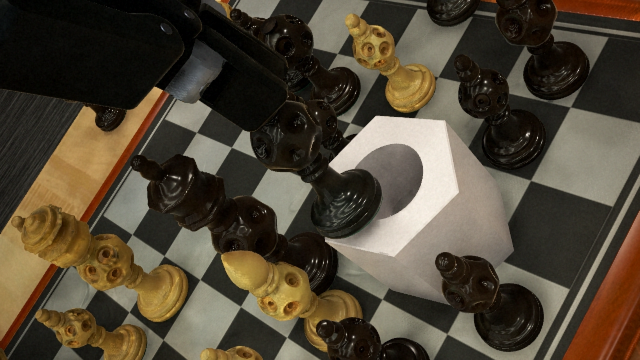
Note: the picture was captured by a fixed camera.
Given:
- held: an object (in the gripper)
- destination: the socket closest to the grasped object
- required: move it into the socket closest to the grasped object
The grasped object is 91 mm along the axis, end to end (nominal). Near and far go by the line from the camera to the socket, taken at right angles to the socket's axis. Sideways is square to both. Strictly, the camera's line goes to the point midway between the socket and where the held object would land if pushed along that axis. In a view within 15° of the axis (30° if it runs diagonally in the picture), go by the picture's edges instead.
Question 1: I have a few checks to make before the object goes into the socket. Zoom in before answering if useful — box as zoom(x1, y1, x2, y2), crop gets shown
zoom(230, 120, 460, 350)
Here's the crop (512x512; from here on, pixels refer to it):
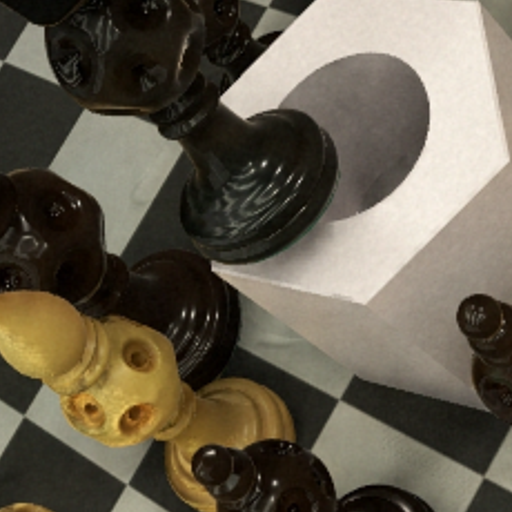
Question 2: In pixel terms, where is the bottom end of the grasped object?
(268, 198)
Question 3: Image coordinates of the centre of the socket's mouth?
(342, 135)
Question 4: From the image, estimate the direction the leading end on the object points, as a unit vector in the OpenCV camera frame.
[0.56, 0.61, 0.56]
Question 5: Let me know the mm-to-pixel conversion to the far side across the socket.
4.1
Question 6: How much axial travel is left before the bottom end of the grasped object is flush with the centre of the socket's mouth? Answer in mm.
4.9 mm
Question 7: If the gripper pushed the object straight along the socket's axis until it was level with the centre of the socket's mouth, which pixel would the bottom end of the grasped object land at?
(281, 209)
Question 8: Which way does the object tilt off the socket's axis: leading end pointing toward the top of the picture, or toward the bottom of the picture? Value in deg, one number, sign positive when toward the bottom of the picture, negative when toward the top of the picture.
+6
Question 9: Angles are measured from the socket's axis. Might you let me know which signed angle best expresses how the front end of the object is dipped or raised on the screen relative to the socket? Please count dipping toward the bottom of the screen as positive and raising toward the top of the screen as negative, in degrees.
+6°
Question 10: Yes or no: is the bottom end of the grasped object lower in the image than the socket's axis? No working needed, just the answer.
yes
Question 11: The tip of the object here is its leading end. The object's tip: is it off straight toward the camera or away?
Toward, by 11°.
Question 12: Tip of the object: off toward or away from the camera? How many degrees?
Toward, 11°
